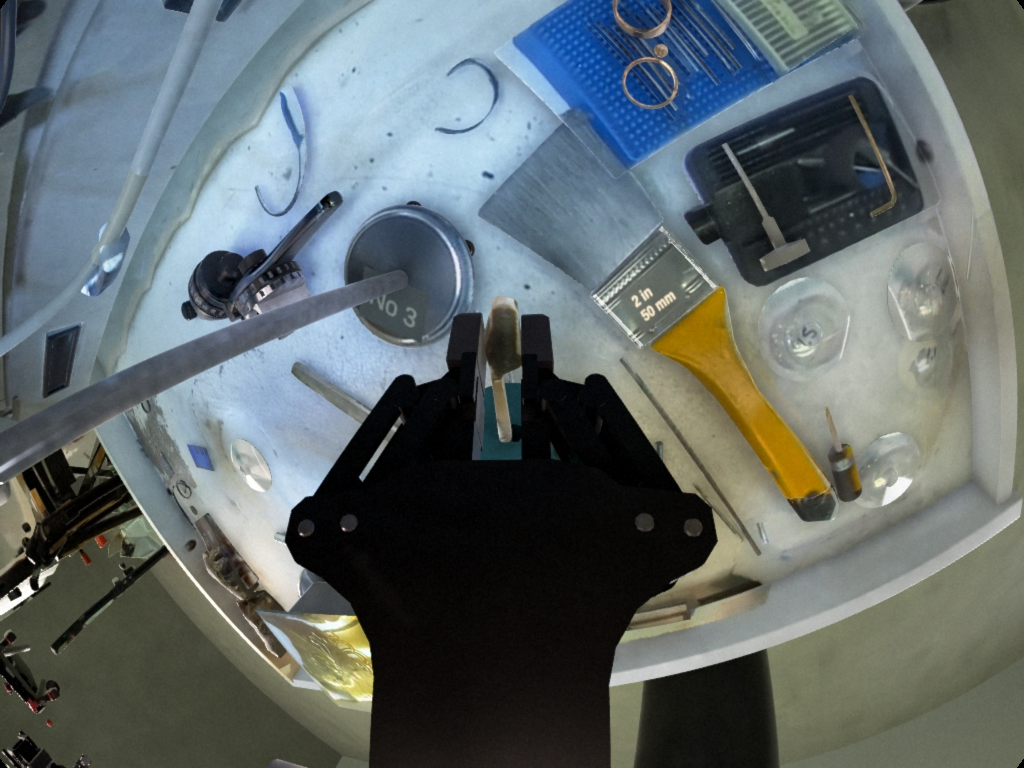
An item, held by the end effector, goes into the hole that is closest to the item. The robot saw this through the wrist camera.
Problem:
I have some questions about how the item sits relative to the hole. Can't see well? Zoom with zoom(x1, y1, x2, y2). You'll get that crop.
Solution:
zoom(460, 370, 560, 470)
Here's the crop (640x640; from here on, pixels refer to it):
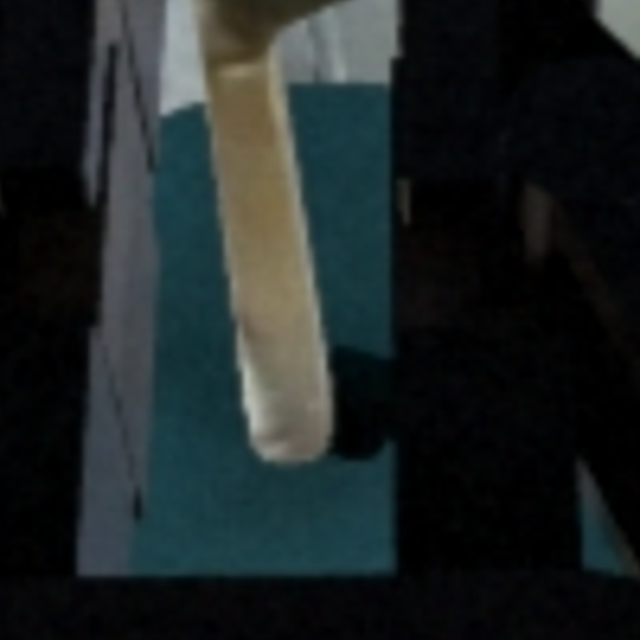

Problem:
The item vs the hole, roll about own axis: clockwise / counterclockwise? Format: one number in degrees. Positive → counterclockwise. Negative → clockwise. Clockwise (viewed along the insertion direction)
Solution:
18.3

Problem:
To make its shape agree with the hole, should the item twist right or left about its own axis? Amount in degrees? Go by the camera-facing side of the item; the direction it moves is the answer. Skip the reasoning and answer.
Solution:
Left, 18.3°

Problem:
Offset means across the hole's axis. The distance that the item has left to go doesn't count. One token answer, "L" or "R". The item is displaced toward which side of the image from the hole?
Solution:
L

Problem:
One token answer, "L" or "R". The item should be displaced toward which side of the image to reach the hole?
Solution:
R

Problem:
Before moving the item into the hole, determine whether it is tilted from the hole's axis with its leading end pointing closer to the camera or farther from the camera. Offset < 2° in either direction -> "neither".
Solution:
Closer

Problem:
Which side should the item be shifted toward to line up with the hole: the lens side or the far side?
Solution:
the far side

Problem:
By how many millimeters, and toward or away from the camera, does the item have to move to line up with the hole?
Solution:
2.4 mm away from the camera.

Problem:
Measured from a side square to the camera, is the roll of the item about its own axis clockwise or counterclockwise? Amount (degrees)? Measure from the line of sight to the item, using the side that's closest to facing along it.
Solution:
Clockwise, 6.2°

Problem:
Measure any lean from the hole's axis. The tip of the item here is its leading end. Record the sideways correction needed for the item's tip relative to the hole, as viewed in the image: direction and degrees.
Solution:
Left, 4.0°

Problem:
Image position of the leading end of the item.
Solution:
(293, 431)

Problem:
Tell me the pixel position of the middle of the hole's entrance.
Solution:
(340, 400)

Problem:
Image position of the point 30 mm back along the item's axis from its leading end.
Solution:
(249, 109)

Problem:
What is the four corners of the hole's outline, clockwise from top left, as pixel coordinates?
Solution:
(305, 335), (413, 364), (376, 468), (265, 437)

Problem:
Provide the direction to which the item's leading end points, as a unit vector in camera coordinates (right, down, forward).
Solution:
[0.07, 0.66, 0.75]

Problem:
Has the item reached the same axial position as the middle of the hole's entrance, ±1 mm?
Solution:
Yes

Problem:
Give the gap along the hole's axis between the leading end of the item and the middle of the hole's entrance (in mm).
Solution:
0.4 mm

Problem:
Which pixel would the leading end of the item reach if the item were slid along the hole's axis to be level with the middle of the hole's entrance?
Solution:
(293, 434)

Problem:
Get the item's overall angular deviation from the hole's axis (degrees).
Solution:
4.8°
